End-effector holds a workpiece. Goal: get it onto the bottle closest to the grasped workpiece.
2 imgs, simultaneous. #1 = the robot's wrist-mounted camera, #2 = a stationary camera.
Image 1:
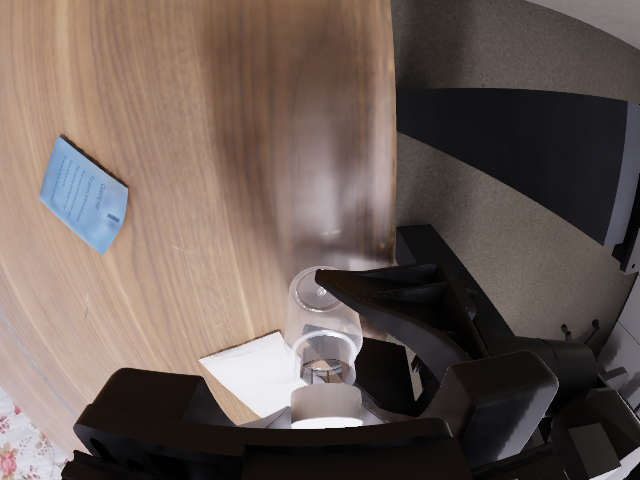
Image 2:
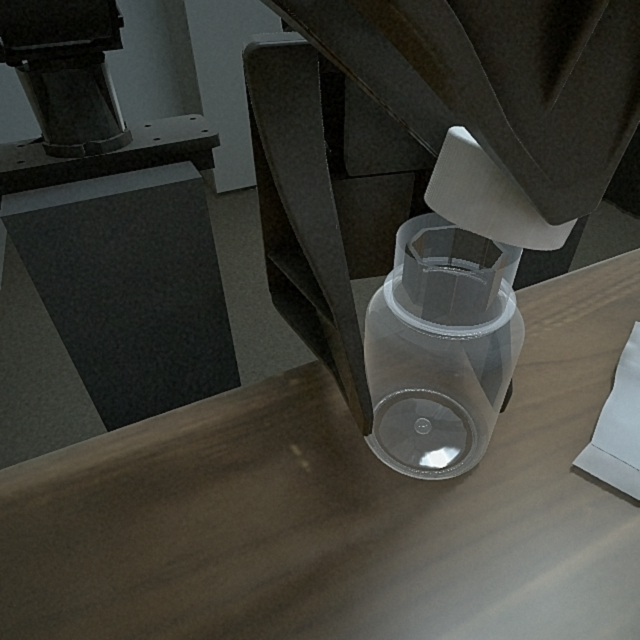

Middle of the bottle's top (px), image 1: (324, 374)
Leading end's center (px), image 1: (325, 395)
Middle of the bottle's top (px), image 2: (456, 248)
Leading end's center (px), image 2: (492, 218)
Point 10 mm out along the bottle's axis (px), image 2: (463, 213)
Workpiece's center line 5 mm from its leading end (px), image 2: (500, 199)
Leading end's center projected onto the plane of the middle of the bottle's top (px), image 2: (486, 239)
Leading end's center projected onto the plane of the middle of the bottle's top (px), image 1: (325, 386)
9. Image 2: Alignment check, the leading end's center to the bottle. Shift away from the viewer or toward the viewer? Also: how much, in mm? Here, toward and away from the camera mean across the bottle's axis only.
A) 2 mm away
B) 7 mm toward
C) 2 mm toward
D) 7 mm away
B
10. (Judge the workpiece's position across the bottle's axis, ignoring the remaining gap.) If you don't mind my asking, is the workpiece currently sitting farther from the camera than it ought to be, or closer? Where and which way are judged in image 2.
farther
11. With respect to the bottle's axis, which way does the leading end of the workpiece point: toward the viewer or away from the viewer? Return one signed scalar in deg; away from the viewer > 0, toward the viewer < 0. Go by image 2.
-11.2
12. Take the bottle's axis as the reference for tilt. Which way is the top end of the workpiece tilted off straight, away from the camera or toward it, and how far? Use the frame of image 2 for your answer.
Away from the camera, 11.2 degrees
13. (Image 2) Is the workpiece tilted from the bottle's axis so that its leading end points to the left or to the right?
Left
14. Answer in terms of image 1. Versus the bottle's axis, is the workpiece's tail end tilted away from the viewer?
Yes
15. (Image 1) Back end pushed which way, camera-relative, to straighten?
Toward the camera.
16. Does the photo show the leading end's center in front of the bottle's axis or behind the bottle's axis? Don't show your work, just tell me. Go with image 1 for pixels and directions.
Behind
